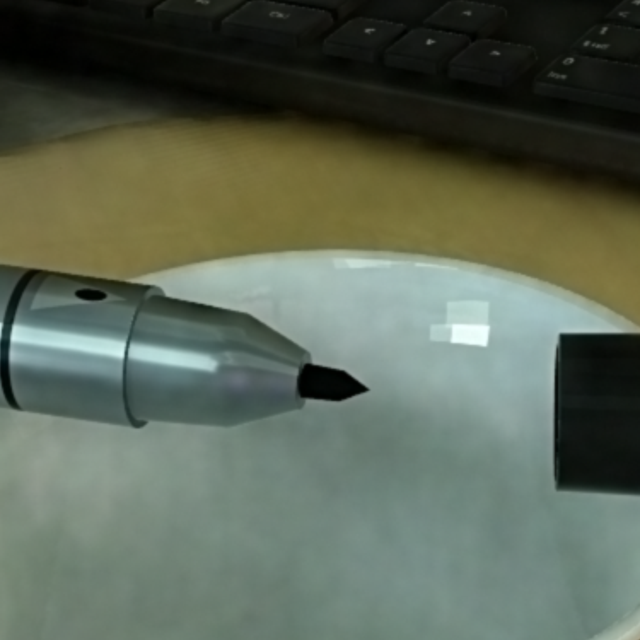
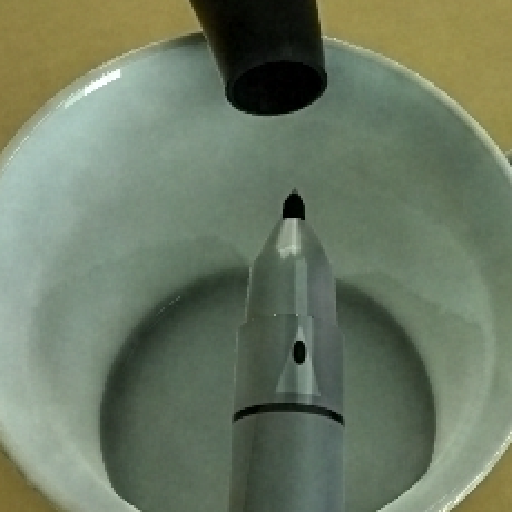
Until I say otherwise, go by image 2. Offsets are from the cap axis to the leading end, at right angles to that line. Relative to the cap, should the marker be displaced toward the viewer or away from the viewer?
Away from the viewer

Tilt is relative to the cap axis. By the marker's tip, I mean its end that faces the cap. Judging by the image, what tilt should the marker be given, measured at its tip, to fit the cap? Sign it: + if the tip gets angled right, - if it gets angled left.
-10°

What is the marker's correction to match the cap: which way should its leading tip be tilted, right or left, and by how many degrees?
Left, 10 degrees

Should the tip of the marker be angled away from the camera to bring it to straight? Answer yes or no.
no

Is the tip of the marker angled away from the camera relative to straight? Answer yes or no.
yes
